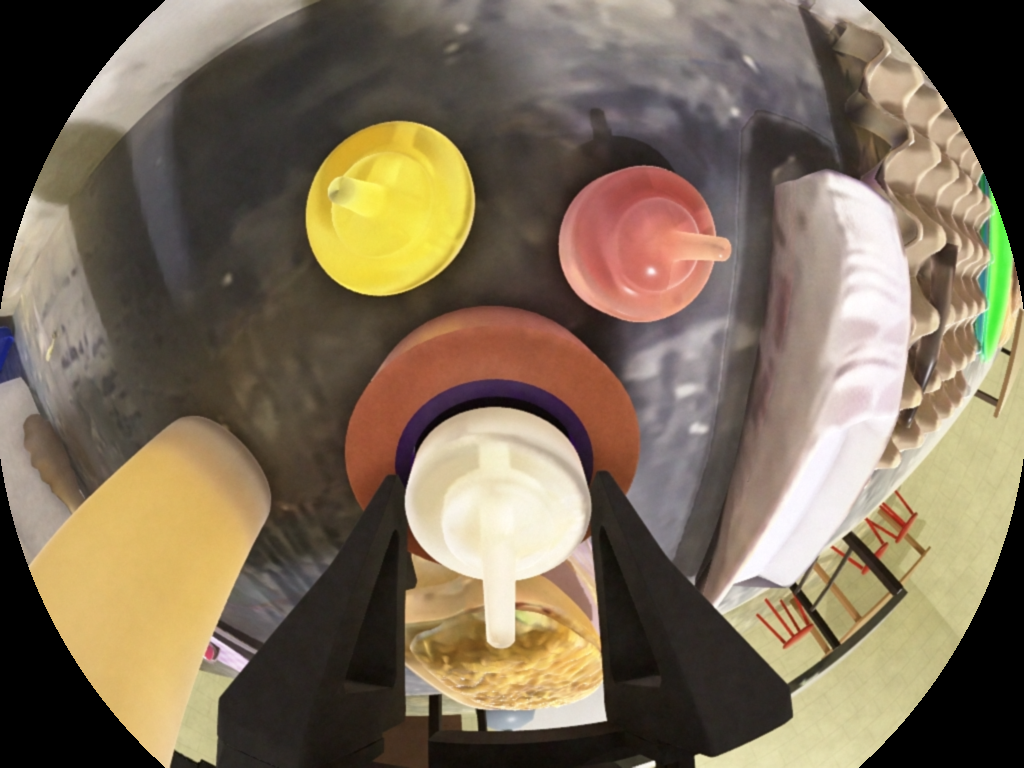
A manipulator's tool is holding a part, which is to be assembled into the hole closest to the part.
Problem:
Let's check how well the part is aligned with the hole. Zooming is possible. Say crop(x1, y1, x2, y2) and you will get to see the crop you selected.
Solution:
crop(330, 340, 700, 710)
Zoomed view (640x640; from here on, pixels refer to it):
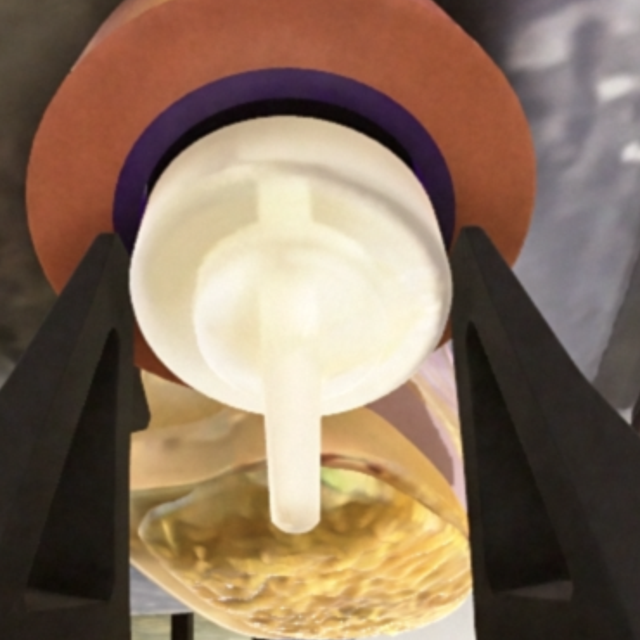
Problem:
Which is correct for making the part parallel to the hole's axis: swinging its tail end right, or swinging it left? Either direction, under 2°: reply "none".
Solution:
Right
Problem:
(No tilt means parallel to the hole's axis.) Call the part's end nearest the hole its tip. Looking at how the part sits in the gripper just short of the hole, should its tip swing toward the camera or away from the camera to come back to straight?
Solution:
Its tip should swing 2° toward the camera.
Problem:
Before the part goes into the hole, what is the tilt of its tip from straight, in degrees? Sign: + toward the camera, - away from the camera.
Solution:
-2°
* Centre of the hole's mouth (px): (287, 239)
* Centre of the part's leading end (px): (290, 254)
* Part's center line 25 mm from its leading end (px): (291, 354)
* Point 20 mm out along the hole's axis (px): (296, 314)
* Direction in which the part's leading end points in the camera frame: [-0.04, -0.36, 0.93]
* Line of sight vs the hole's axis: 38°
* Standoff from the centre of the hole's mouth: 4.2 mm
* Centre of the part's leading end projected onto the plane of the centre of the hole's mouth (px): (288, 240)
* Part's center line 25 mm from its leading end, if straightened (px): (303, 356)
